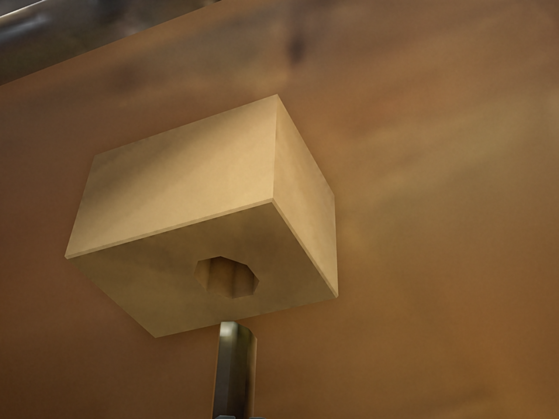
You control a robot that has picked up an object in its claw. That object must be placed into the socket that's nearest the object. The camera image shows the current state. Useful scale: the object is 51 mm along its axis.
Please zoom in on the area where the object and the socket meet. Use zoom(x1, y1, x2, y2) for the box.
zoom(90, 159, 350, 419)
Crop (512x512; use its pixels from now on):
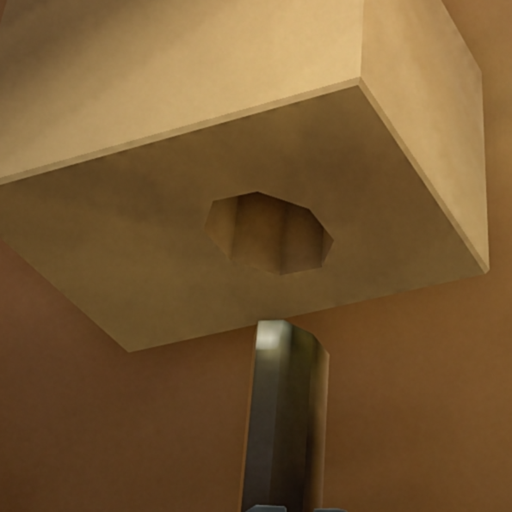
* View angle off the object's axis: 58°
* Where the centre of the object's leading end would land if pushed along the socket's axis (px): x=299, y=237
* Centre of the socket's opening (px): x=268, y=235

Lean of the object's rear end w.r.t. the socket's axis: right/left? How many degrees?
0°

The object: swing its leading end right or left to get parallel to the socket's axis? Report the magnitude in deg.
0°
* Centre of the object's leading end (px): x=292, y=340
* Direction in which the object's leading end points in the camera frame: [0.02, -0.74, 0.68]

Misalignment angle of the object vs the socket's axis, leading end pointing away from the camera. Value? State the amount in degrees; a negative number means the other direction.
+1
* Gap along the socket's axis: 12.3 mm
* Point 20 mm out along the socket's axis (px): x=252, y=408
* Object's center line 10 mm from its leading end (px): x=285, y=432
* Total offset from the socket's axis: 3.2 mm
